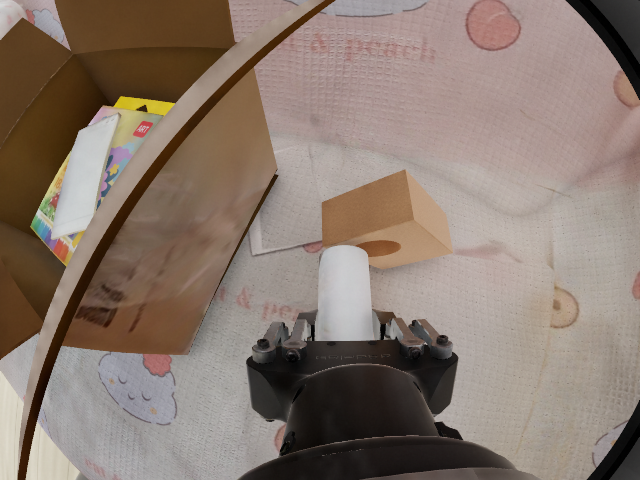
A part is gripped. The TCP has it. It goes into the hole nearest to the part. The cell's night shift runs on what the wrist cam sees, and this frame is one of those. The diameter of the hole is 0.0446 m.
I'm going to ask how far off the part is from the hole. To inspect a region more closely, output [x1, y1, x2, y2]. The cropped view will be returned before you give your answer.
[260, 190, 470, 400]
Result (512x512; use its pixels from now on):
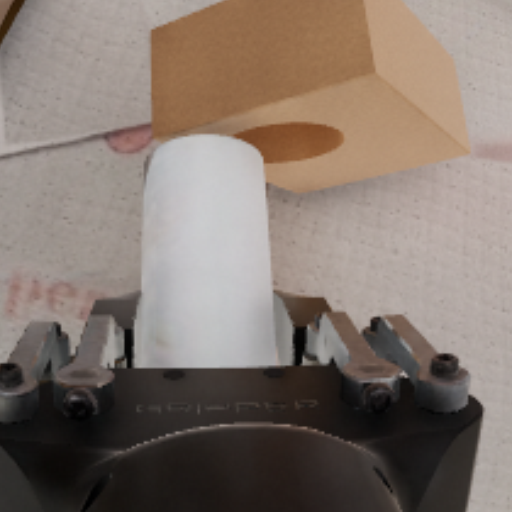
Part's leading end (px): [203, 165]
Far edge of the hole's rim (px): [281, 162]
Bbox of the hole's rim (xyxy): [221, 122, 344, 163]
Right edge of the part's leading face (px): [263, 161]
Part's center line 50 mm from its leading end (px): [207, 302]
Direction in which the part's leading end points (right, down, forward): [0.01, -0.84, 0.54]
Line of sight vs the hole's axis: 71.8°
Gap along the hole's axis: 7.6 mm
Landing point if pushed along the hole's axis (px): [202, 145]
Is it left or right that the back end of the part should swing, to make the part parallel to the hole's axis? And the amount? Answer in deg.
0.0°
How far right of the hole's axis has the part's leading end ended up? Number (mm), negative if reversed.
-28.8
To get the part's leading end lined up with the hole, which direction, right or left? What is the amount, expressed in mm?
Right, 28.8 mm
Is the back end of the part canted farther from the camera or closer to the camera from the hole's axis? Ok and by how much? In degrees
Closer, 12.2°
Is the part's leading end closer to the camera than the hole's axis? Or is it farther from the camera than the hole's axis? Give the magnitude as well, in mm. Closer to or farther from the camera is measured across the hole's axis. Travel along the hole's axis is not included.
Unclear from this view: probably between 8.0 mm closer and 4.0 mm farther. I'd look again from closer, or from another side.
